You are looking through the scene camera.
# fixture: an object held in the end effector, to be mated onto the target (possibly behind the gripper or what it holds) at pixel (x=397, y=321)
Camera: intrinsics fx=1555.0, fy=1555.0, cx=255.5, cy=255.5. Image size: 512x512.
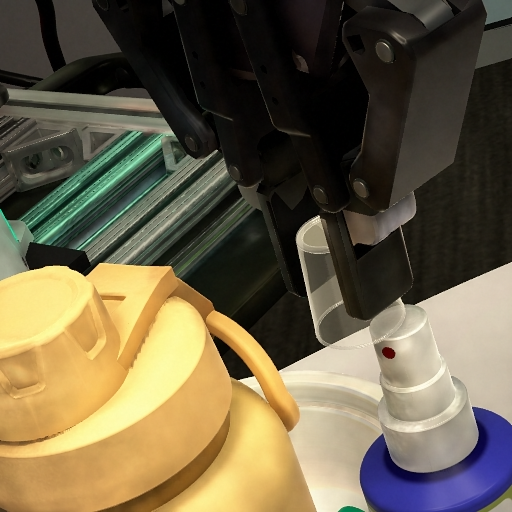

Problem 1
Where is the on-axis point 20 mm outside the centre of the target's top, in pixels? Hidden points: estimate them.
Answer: (380, 265)
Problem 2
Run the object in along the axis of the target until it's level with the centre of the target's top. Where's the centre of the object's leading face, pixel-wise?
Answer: (361, 325)
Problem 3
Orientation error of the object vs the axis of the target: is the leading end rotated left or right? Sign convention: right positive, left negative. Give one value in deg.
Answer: 0.1
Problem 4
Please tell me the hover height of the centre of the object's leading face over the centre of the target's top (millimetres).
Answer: 1.4 mm
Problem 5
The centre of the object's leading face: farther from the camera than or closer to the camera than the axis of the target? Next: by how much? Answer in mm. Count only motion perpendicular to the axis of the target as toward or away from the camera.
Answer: farther, 3.3 mm
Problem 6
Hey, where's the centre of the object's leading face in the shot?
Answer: (360, 321)
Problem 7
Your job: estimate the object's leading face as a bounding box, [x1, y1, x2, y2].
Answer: [315, 294, 406, 350]
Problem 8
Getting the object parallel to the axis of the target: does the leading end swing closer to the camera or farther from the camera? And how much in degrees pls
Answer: closer, 0.1°
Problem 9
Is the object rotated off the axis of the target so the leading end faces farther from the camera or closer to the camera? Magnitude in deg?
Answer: farther, 0.1°
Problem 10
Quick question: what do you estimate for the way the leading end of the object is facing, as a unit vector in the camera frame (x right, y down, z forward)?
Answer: [0.29, 0.82, 0.49]
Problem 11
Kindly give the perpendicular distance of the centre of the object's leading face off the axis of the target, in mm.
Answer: 11.0 mm
